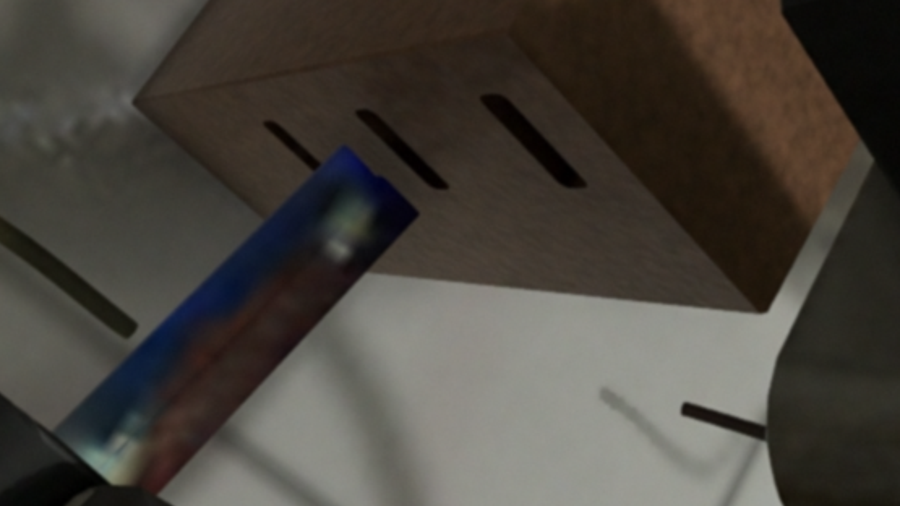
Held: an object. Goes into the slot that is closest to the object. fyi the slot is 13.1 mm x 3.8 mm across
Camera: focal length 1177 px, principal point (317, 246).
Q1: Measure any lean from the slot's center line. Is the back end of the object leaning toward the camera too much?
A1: No
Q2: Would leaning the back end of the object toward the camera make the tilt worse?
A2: No
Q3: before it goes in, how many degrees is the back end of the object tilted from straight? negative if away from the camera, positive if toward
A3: -11°
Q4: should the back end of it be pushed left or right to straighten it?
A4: right
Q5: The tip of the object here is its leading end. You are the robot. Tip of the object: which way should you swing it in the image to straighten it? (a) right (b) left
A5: b
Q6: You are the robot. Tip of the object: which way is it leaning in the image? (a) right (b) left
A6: a
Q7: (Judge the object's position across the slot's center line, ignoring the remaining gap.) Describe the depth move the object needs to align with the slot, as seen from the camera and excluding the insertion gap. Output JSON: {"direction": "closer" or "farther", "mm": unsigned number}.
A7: {"direction": "closer", "mm": 2.0}
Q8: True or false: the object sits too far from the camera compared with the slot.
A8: True
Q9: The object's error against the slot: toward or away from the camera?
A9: Away
